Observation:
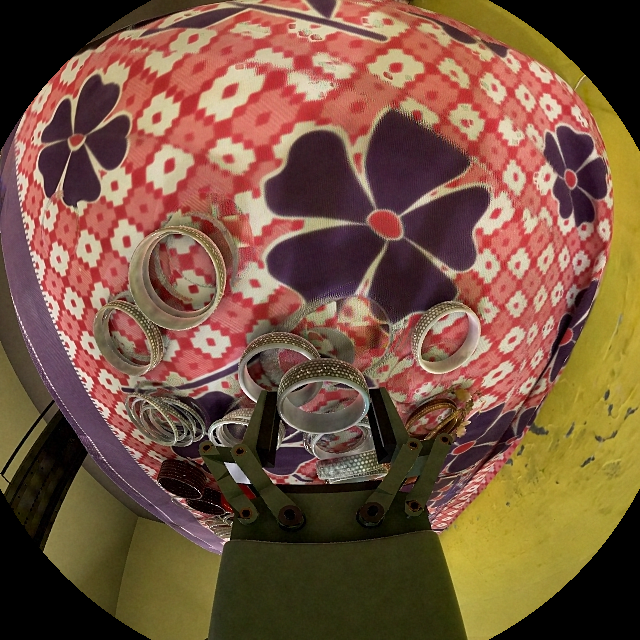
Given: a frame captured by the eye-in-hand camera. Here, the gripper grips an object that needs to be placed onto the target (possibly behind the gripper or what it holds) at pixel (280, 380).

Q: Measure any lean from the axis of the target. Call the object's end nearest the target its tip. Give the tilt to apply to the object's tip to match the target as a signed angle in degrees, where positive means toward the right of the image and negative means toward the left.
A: -3°
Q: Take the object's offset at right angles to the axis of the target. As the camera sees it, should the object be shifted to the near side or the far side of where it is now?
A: the near side
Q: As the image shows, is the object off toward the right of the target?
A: Yes
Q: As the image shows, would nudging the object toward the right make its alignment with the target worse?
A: Yes
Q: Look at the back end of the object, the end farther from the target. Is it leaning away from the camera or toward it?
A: Away
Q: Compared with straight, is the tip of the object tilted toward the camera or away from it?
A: The tip is tilted 6° toward the camera.
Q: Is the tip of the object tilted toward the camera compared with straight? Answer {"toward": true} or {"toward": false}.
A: {"toward": true}
